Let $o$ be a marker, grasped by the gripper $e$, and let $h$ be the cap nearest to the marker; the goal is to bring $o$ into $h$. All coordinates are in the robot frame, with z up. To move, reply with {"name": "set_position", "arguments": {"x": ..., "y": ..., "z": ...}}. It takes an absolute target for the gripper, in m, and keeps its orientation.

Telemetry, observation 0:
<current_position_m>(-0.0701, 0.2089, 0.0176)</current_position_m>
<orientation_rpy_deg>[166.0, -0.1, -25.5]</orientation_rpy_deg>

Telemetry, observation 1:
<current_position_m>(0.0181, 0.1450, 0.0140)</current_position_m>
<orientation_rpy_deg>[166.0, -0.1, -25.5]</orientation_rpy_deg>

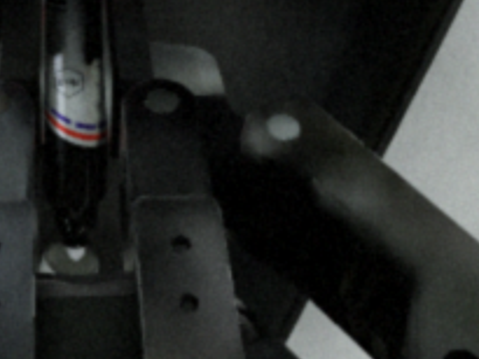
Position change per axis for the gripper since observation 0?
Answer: (0.0882, -0.0639, -0.0036)
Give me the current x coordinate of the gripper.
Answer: 0.0181 m
